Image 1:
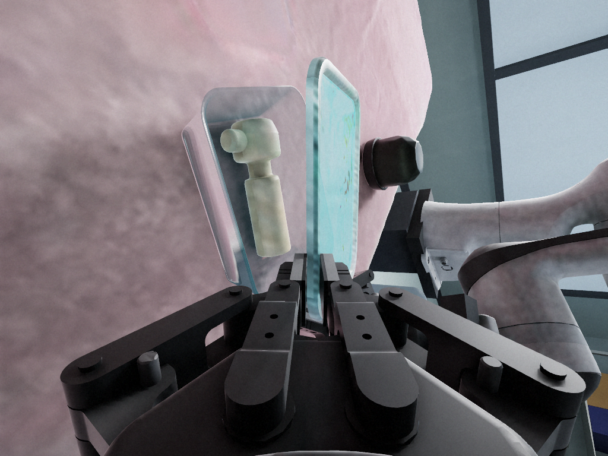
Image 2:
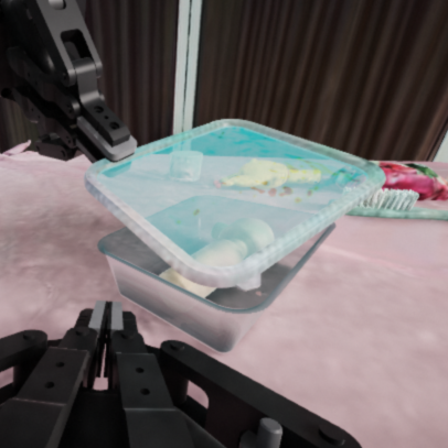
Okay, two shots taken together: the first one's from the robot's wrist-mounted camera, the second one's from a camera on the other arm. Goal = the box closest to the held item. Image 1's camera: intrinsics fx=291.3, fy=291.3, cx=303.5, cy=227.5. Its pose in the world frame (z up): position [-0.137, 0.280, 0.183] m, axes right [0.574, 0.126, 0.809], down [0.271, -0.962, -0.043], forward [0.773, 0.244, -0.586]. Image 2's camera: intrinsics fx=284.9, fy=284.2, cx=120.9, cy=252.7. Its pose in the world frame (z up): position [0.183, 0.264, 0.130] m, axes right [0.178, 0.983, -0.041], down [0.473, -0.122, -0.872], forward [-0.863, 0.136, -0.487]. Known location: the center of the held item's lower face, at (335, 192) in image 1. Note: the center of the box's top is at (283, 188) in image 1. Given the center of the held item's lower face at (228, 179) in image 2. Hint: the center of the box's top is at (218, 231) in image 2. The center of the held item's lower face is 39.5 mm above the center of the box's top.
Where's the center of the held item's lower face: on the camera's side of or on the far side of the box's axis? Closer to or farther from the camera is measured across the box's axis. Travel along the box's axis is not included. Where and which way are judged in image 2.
Camera's side
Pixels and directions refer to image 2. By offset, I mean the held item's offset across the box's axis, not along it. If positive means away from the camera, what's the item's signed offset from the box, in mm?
-10.8 mm
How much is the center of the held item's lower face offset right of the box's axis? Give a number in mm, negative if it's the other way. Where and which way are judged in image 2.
+1.3
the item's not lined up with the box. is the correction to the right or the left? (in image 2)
to the left
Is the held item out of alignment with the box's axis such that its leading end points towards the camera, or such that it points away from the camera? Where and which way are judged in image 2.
Away
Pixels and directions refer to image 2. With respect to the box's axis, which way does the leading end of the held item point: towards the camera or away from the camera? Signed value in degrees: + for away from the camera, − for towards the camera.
+15
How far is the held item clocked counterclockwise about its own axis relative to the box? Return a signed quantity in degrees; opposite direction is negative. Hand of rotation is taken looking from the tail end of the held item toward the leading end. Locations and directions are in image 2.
-8
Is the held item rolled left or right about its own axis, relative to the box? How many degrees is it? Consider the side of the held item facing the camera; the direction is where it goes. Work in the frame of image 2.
8° left
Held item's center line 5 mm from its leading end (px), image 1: (342, 192)
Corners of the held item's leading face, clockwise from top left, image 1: (302, 34), (354, 94), (351, 270), (307, 337)
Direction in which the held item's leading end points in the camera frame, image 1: [-0.93, -0.05, 0.35]
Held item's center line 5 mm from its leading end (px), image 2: (230, 171)
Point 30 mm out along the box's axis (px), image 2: (224, 189)
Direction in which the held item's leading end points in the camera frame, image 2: [0.01, 0.70, 0.71]
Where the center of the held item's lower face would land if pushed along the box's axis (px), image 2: (220, 238)
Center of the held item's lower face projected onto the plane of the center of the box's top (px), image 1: (291, 198)
